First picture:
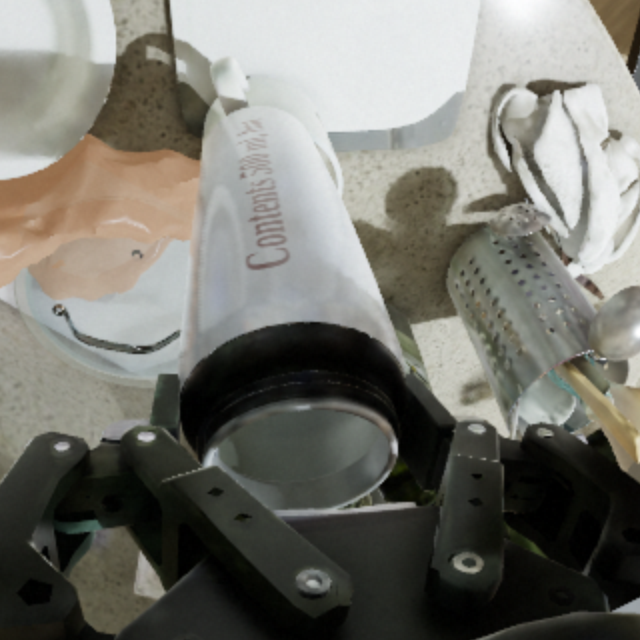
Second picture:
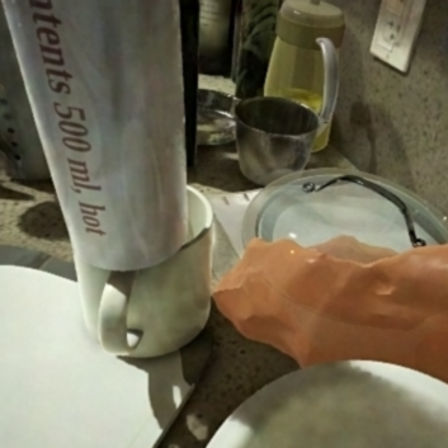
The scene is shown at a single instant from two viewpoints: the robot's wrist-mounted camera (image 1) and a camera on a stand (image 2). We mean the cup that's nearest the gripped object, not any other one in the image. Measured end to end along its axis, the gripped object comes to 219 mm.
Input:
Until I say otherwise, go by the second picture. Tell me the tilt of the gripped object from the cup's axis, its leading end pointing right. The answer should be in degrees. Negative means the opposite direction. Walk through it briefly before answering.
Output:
Leading end at (131, 231)
50 mm back along its center line: (121, 166)
If it were straight, that would be at (125, 164)
The difference has a component of 4.4 px left
At about 1.88 px/mm, that's 4.4 / 1.88 = 2.3 mm
Its tail end leans asin(2.3 / 50) = 3° that way, so its leading end points right
Answer: 3
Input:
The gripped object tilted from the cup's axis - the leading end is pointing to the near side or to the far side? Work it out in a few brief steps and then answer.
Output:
If it were straight, the gripped object would be seen about 51° from end-on
It's seen about 49° from end-on
Its tail end leans 51 - 49 = 2° to the near side, so its leading end points to the far side
Answer: Far side
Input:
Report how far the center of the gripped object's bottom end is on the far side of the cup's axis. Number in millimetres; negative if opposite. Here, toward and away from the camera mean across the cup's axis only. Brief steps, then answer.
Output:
The second picture: leading end at (131, 231), cup at (143, 212)
The first picture: leading end at (259, 160), cup at (271, 191)
Let g be the gap along the axis, d the offset away from the second picture's camera, and s the offset to the right in the second picture
s ≈ -8.3 mm
In the second picture it looks -11.6 mm out along the axis: 0.8 g + 0.6 d + 0.01 s = -11.6
In the first picture it looks -4.7 mm across the axis (right is positive): 0.5 d - 0.87 s = -4.7
Solving: g = 3.5 mm, d = -23.8 mm
Answer: -23.8
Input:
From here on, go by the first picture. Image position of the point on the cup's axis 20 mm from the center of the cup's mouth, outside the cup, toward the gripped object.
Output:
(273, 207)
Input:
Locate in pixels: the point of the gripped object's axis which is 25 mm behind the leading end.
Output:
(261, 176)
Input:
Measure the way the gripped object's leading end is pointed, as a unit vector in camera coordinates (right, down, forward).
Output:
[0.04, -0.54, 0.84]
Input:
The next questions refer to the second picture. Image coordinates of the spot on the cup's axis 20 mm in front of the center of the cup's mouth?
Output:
(142, 188)
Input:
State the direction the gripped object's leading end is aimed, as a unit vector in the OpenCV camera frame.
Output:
[-0.14, 0.75, 0.65]
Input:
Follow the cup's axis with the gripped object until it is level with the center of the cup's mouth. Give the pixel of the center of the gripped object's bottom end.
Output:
(132, 235)
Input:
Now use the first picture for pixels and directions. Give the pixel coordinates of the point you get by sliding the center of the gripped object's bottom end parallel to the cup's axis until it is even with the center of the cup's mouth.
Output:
(258, 157)
